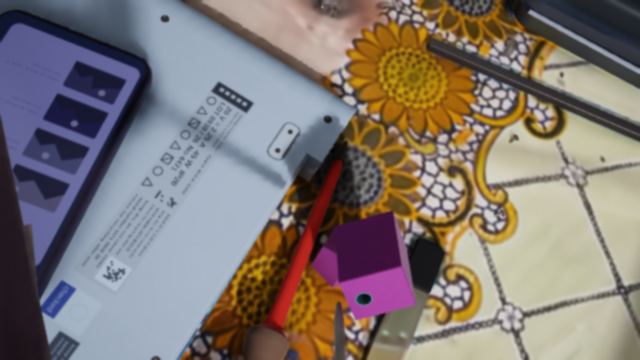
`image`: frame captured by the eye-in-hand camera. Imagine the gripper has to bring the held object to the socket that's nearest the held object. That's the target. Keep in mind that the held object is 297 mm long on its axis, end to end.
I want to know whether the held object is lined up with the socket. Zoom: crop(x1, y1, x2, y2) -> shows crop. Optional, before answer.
crop(280, 240, 400, 360)
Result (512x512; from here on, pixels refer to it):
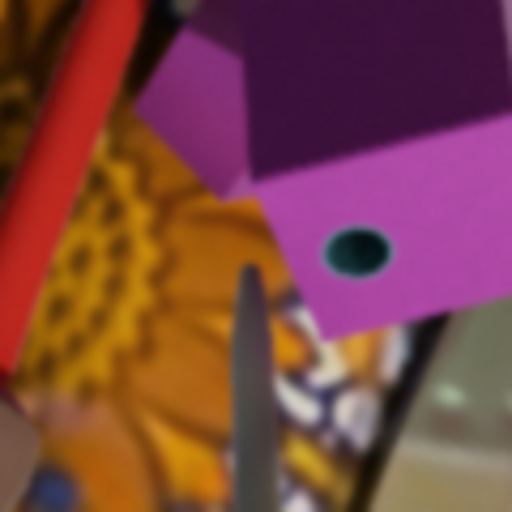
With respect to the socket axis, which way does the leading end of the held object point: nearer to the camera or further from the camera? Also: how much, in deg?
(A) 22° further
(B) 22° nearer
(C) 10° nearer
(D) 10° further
D
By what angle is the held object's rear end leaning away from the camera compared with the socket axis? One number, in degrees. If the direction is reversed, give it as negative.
-10
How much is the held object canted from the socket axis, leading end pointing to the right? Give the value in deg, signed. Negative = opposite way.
1
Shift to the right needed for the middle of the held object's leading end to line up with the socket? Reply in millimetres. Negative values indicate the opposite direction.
9.8
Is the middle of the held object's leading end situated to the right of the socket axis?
No
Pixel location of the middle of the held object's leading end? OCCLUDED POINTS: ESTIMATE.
[250, 265]
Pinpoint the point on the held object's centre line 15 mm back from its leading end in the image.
[253, 365]
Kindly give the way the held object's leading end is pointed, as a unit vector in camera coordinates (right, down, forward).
[0.00, -0.42, 0.91]
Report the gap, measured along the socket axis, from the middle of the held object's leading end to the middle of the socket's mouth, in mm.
1.0
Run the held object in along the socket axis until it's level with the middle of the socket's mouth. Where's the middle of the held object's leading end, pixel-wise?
[249, 258]
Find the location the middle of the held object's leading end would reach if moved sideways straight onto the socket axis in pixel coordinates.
[358, 260]
